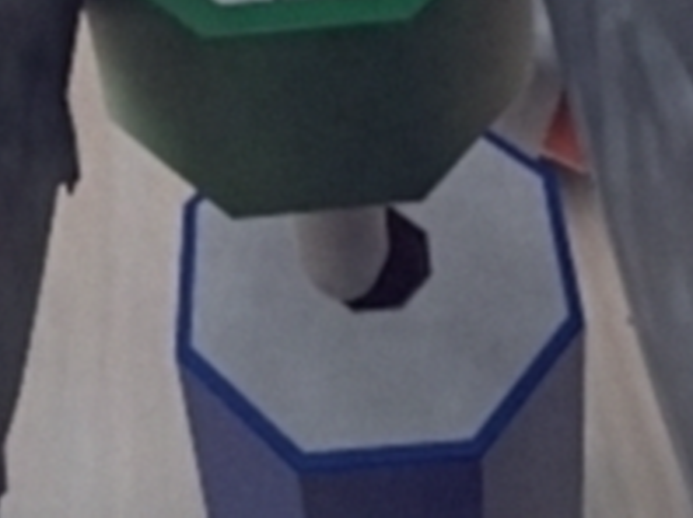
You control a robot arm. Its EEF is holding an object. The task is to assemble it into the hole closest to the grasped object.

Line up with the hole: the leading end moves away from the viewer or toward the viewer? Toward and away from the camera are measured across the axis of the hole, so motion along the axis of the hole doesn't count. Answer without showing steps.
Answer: Away
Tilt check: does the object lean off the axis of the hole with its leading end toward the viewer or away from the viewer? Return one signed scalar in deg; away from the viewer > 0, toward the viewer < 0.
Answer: 1
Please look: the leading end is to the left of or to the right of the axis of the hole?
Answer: Left
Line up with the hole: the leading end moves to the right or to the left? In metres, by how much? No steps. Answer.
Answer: 0.003 m right
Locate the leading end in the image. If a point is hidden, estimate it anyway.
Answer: (344, 269)
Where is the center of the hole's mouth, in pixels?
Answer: (374, 257)
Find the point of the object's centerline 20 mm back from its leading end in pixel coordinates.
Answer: (325, 105)
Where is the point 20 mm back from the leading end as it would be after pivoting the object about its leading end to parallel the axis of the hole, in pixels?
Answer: (326, 102)
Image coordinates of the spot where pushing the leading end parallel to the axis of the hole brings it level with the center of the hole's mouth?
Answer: (352, 346)
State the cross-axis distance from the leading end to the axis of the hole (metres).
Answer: 0.008
